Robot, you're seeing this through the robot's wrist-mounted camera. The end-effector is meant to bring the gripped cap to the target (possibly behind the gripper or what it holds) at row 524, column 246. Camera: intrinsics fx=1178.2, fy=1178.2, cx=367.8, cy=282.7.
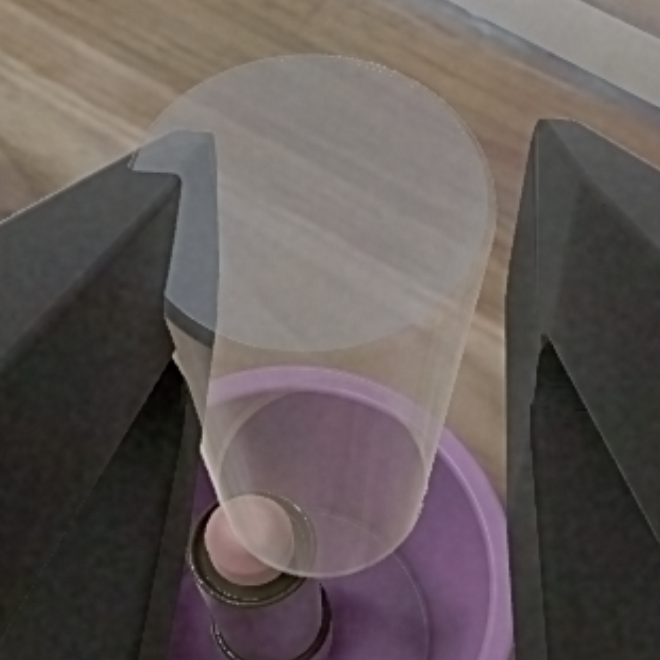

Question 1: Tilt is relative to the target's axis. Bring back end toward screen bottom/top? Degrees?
Toward screen top, 3°
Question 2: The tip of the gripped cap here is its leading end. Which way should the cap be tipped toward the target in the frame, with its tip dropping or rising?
dropping
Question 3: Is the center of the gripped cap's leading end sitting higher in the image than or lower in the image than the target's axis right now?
lower
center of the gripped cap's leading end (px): (322, 479)
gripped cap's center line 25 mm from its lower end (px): (323, 399)
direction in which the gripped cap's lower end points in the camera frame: [-0.04, 0.41, 0.91]
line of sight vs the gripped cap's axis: 15 deg
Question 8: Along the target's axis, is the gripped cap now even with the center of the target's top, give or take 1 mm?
no
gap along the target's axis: 24.8 mm
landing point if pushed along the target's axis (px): (322, 544)
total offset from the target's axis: 9.3 mm
